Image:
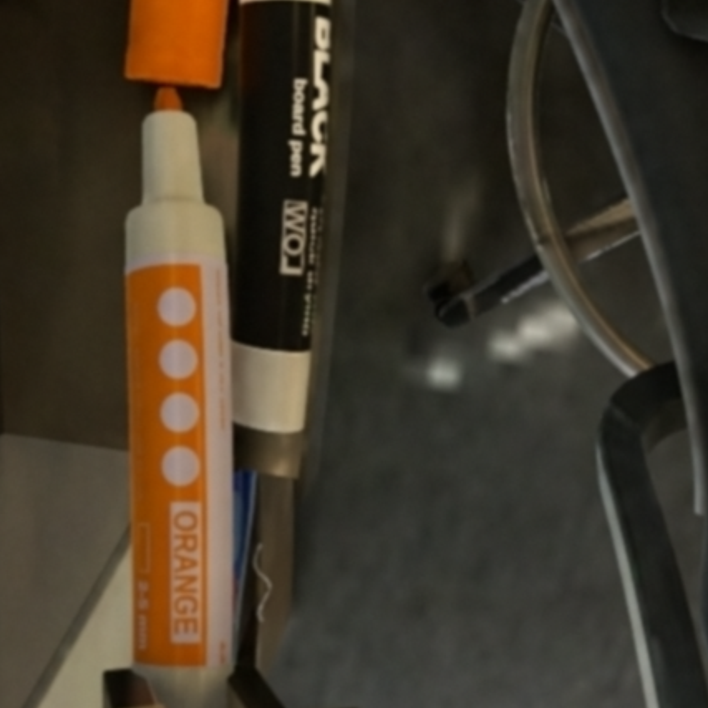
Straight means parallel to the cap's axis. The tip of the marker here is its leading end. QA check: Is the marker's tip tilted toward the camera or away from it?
The tip is tilted 25.0° away from the camera.
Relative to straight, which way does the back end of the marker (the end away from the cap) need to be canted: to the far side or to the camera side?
Far side
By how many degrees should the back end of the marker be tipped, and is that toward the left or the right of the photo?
7.6°, toward the left.
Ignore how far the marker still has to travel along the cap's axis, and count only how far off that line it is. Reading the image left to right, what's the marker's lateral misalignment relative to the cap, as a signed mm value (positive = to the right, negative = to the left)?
-0.9 mm
